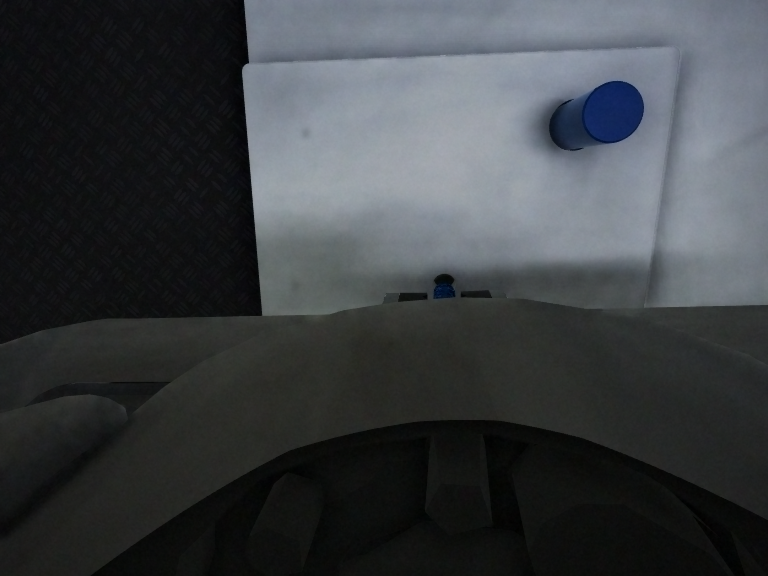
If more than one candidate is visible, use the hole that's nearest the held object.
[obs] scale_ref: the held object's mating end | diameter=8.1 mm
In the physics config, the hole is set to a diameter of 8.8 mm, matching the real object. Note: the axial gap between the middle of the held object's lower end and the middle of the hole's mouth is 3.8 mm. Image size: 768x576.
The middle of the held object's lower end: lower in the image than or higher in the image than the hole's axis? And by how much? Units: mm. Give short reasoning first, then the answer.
Leading end at (444,292), hole at (444,285)
Gap along the axis ≈ 3.8 mm
Pushed straight in, it lands at (444,289)
Its miss has a component of 4.5 px down in the image
Scale that way ≈ 2.45 px/mm
Offset = 4.5 / 2.45 = 1.8 mm
So: Lower, 1.8 mm

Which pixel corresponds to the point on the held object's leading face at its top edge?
(444,282)

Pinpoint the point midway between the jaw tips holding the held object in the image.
(444,311)

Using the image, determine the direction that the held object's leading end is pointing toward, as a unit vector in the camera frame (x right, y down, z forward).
[0.11, -0.43, 0.90]
